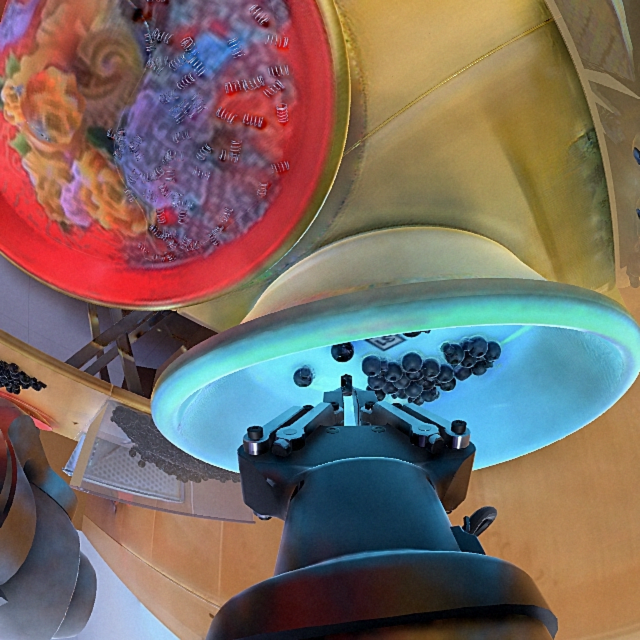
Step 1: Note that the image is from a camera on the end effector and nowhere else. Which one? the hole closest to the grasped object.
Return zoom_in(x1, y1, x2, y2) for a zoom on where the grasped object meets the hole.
zoom_in(290, 310, 390, 410)
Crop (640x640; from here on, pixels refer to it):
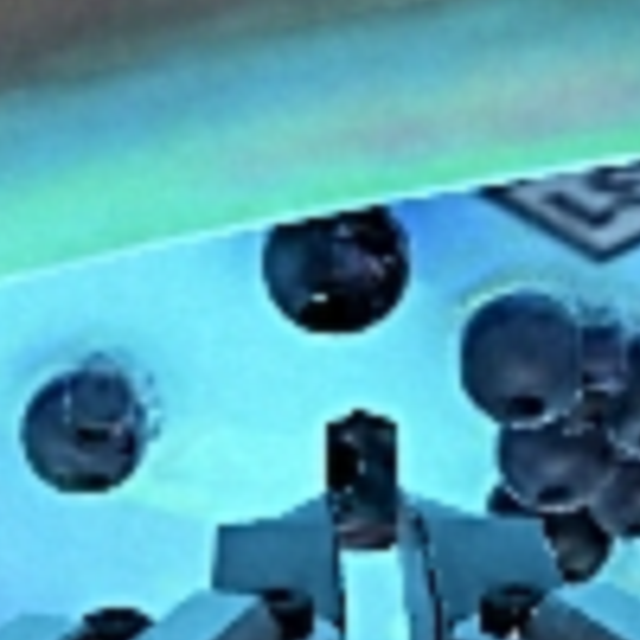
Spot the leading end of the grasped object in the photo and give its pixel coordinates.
(360, 413)
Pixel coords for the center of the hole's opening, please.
(338, 312)
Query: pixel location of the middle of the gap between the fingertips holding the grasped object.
(362, 504)
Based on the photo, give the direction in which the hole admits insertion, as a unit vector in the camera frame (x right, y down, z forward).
[0.00, -0.80, 0.59]
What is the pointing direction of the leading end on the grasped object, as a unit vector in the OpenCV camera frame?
[0.01, -0.81, 0.59]
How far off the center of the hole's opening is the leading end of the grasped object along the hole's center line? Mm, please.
14.6 mm
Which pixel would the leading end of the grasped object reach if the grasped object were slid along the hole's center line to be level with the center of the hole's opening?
(355, 301)
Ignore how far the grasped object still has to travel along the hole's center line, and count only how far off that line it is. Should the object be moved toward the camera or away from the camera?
away from the camera
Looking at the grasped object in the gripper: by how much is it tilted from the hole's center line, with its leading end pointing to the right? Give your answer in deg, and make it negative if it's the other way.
0
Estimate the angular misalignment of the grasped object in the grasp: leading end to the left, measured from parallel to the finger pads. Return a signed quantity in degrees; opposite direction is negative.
0
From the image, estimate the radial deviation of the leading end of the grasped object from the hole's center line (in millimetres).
3.2 mm
